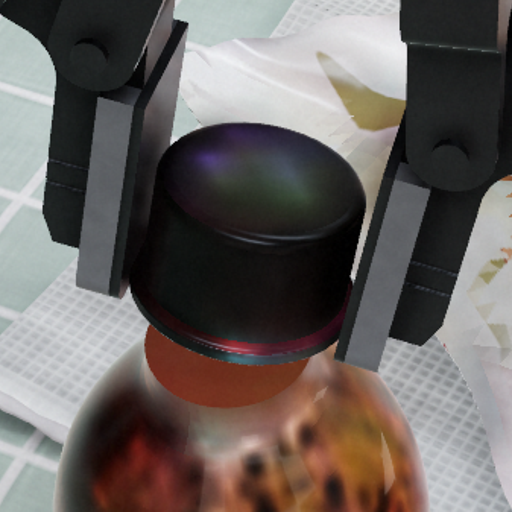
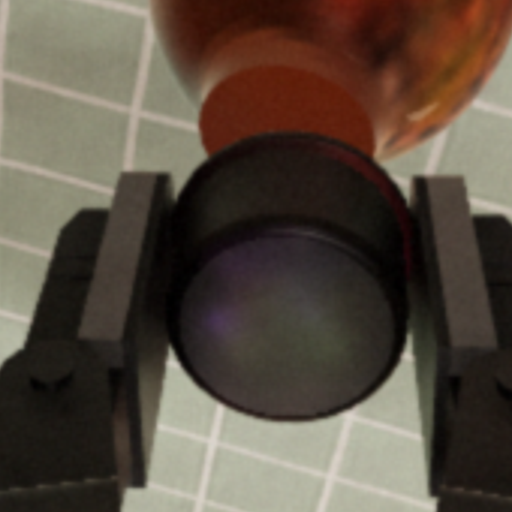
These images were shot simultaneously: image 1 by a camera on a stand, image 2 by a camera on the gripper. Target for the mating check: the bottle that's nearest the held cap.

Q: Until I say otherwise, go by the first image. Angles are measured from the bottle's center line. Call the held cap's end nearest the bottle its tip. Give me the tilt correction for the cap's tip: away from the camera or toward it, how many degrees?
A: Away from the camera, 10°
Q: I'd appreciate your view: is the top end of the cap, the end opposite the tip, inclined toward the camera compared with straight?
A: No
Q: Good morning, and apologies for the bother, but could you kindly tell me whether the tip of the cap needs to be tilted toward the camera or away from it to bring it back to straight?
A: Away
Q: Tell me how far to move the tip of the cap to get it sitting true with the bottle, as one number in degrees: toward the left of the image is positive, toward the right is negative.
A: -12°
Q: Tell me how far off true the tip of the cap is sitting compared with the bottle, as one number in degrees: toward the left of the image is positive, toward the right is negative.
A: 12°
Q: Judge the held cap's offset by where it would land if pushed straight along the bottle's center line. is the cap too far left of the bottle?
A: no
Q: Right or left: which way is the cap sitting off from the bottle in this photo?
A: right
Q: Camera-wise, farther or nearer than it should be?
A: Nearer
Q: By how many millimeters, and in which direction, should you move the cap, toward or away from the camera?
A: 4.6 mm away from the camera
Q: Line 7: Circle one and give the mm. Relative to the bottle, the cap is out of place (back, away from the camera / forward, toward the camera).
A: Forward, toward the camera, 4.6 mm
